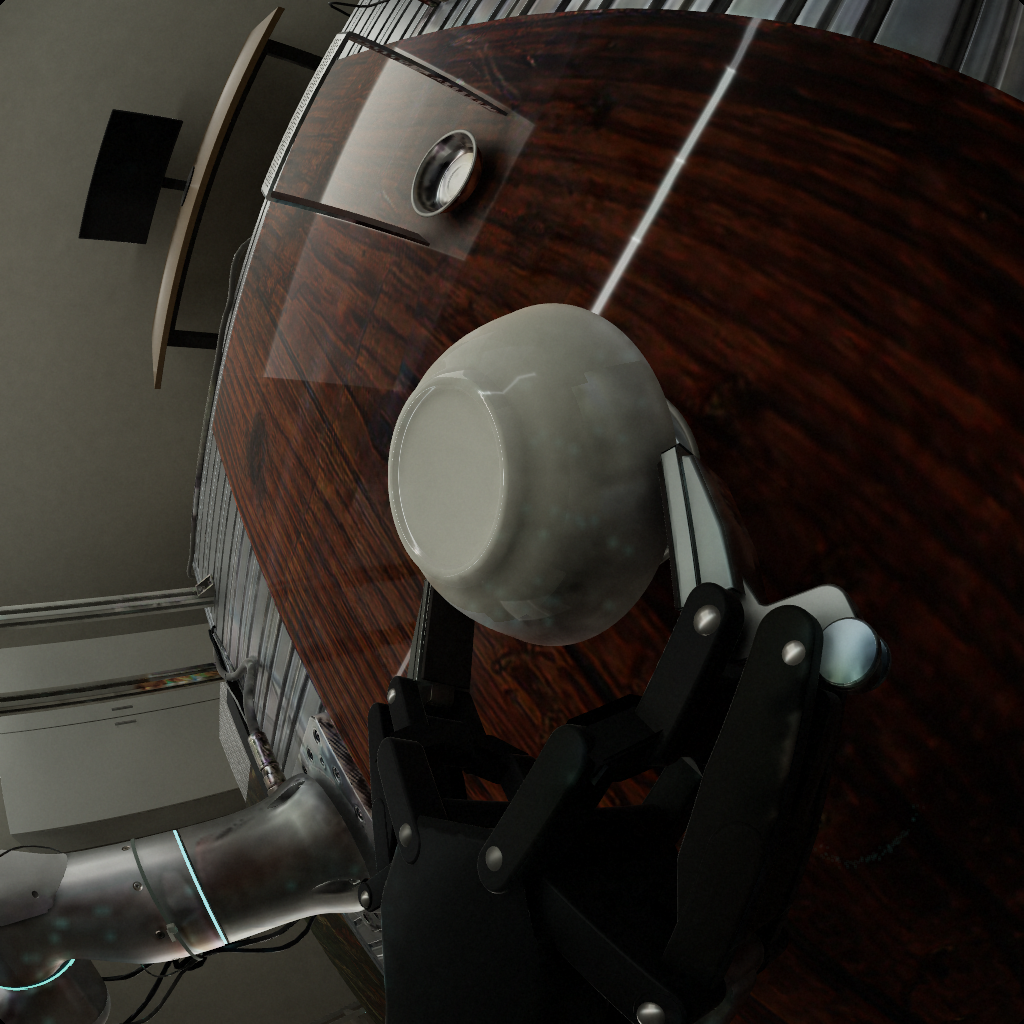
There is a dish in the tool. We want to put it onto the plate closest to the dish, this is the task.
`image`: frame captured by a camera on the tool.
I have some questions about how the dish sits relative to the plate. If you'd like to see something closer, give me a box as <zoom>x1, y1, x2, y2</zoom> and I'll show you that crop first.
<zoom>380, 310, 870, 800</zoom>
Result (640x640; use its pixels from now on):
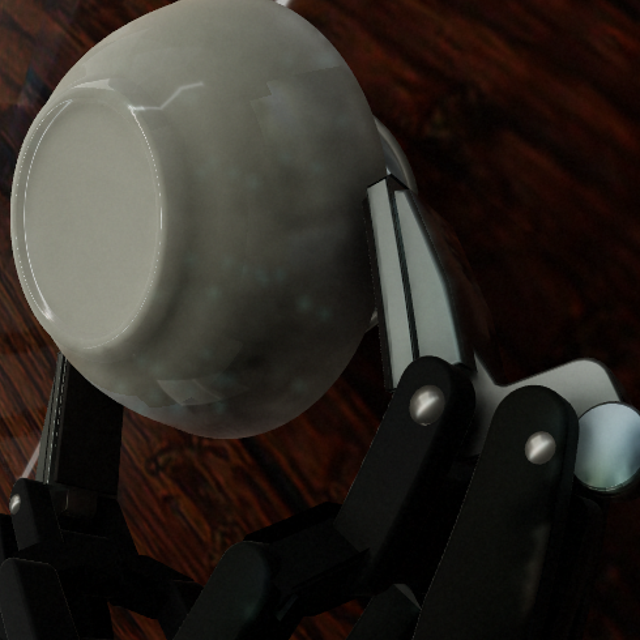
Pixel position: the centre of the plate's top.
(298, 220)
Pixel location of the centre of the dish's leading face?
(193, 216)
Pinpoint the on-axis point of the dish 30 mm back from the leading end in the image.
(85, 218)
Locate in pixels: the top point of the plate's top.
(298, 91)
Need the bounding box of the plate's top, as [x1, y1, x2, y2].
[199, 91, 419, 349]
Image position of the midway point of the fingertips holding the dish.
(217, 244)
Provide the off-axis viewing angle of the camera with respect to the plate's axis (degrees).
32.2°
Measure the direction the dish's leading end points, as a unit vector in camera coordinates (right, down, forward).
[0.72, -0.06, 0.69]
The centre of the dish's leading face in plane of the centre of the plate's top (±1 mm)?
No
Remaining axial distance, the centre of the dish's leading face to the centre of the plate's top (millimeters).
53 mm
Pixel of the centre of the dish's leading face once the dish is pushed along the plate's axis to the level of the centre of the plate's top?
(314, 217)
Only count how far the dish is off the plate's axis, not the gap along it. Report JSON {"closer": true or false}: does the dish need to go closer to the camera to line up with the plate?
{"closer": false}
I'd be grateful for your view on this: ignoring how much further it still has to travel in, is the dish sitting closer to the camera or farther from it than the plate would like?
closer
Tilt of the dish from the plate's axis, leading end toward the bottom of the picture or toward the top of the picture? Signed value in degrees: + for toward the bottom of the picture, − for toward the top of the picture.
-1.0
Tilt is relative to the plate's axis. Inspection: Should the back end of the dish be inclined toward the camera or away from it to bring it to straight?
The back end should be inclined 2.5° toward the camera.
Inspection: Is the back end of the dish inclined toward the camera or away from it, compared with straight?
The back end is inclined 2.5° away from the camera.
